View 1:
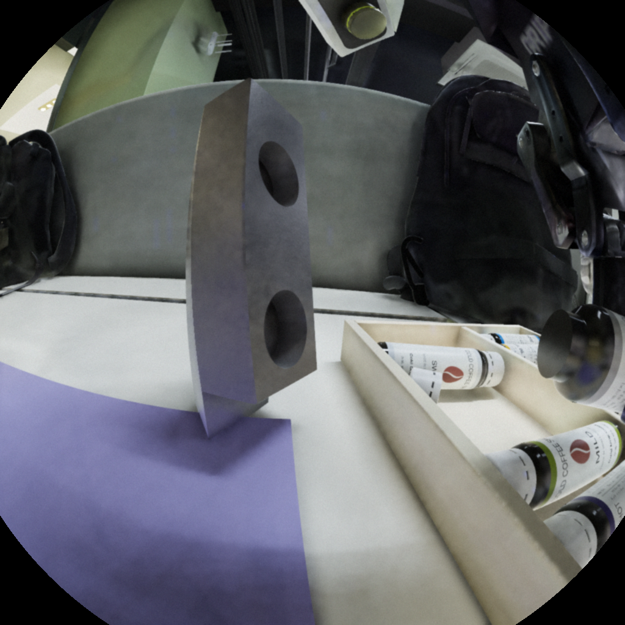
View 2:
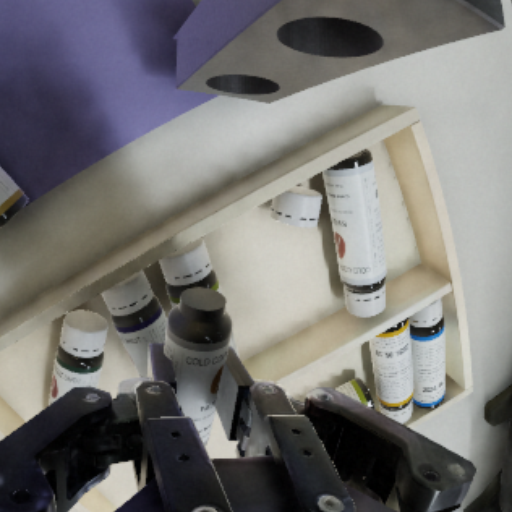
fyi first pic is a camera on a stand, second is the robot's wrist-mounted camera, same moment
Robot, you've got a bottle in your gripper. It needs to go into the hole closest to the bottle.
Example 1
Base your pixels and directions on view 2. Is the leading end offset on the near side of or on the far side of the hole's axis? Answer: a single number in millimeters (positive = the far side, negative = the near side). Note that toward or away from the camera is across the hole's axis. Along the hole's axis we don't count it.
1.3
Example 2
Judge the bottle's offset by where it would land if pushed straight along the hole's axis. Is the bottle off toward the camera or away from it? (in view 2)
away
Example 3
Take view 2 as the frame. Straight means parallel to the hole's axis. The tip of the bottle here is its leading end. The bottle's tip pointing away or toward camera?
toward
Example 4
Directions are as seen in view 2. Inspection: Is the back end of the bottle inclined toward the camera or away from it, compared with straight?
The back end is inclined 16.4° away from the camera.
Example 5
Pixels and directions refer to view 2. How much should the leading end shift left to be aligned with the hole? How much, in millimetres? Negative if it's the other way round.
-8.6
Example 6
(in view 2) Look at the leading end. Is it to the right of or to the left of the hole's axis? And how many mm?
left, 8.6 mm
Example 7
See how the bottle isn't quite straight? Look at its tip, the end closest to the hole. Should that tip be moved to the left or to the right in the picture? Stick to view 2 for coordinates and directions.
Left
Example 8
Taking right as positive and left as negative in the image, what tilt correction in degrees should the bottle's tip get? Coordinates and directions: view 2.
-2.7°
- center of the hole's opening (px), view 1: (288, 329)
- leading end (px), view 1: (553, 343)
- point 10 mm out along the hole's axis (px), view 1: (316, 328)
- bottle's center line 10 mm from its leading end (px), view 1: (581, 352)
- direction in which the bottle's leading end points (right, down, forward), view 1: [-0.89, -0.24, 0.38]
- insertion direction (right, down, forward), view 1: [-0.89, 0.04, 0.45]
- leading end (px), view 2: (203, 298)
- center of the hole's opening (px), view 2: (242, 85)
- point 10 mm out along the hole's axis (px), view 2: (241, 113)
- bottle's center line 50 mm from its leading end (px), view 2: (187, 404)
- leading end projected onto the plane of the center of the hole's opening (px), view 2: (217, 84)
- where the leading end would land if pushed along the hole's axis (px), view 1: (275, 346)
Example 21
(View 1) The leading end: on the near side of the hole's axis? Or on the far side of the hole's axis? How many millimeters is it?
near side, 6.9 mm
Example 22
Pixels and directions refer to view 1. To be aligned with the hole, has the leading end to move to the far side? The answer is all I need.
yes
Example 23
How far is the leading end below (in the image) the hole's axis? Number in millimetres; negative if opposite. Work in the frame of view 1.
5.3
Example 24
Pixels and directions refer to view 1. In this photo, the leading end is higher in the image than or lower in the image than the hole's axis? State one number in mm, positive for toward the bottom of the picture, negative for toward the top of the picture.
5.3
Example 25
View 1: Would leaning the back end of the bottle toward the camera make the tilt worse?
No
